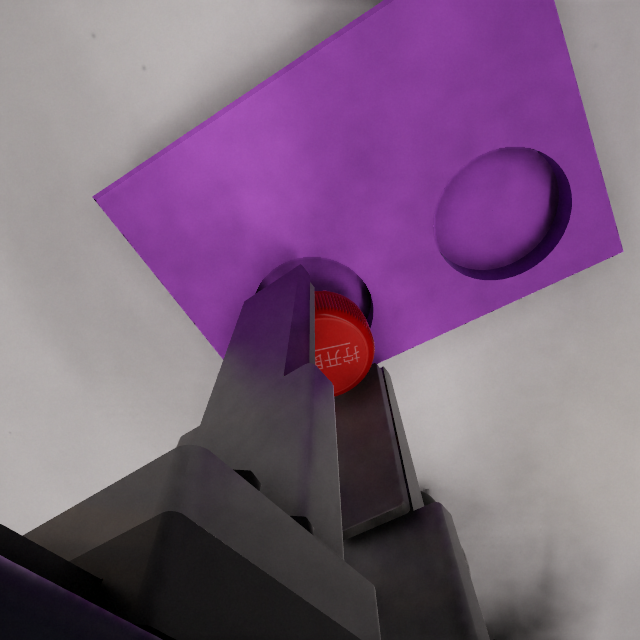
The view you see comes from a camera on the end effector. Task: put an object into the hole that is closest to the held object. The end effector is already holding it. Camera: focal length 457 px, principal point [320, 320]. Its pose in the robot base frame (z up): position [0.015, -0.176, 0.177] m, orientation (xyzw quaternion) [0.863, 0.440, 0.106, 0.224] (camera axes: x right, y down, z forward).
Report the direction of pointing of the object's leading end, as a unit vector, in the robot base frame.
[-0.06, -0.12, -0.99]
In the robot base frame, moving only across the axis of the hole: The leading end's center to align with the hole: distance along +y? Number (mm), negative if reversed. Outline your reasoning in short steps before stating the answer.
Move right ≈ -1.7 mm, along [0.63, 0.78, 0.00]
Move farther from the camera ≈ -6.3 mm, along [0.78, -0.63, 0.00]
y: -1.7 × 0.78 + -6.3 × -0.63 = 2.6 mm
Answer: 2.6
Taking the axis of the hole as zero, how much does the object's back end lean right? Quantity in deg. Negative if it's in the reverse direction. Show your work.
Leading end at [317, 336]
10 mm back along its center line: [321, 353]
If it were straight, that would be at [317, 354]
The difference has a component of 4.7 px right
At about 3.62 px/mm, that's 4.7 / 3.62 = 1.3 mm
Its back end leans asin(1.3 / 10) = 7° that way, so its leading end points left
Answer: 7
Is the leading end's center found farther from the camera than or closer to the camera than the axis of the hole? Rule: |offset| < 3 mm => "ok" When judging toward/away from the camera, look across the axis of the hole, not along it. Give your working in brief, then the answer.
Leading end at [317, 336], hole at [312, 313]
Gap along the axis ≈ 2.1 mm
Pushed straight in, it lands at [317, 332]
Its miss has a component of 18.4 px farther from the camera
Scale that way ≈ 2.95 px/mm
Offset = 18.4 / 2.95 = 6.2 mm
Answer: Farther
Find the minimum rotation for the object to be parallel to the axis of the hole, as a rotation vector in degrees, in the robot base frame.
[7, -4, 0]
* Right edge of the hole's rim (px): [373, 316]
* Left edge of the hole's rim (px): [252, 310]
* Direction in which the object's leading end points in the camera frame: [-0.12, -0.46, 0.88]
